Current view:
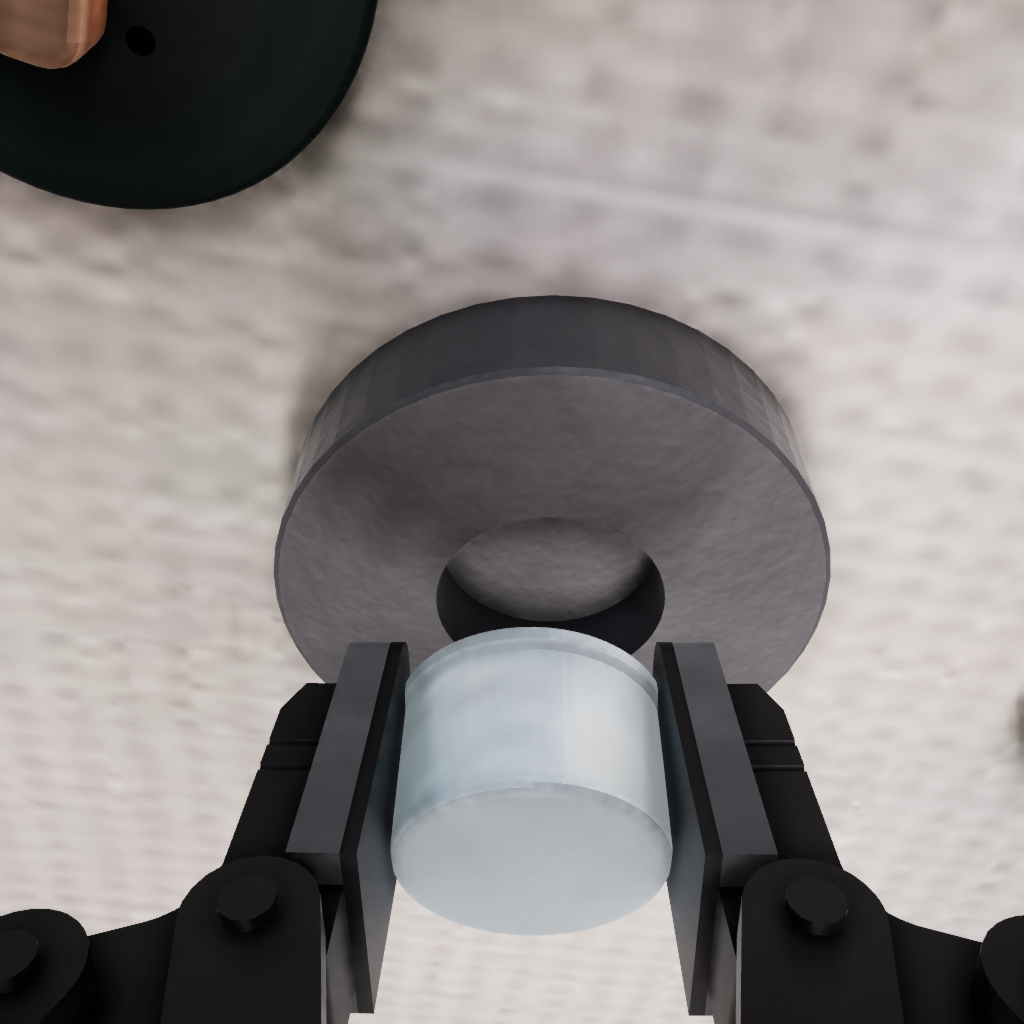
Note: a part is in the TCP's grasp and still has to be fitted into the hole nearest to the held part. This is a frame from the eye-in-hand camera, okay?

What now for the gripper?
Move the part 2.8 mm right and 7.5 mm away from the camera. Then push it straight in.
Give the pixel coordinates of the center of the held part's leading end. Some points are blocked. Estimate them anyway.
(531, 716)
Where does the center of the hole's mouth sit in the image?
(550, 603)
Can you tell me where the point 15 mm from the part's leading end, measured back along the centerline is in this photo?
(531, 819)
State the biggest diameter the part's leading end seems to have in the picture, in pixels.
266
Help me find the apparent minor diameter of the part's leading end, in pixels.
167
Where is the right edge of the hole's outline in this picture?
(664, 603)
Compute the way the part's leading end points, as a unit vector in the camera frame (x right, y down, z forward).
[0.02, -0.65, 0.76]
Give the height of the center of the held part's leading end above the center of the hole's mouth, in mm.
27.5
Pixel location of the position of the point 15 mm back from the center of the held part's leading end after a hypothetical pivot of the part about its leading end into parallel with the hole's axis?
(531, 818)
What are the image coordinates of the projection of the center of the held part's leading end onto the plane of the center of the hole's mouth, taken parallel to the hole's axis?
(531, 568)
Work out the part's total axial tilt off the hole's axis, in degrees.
0
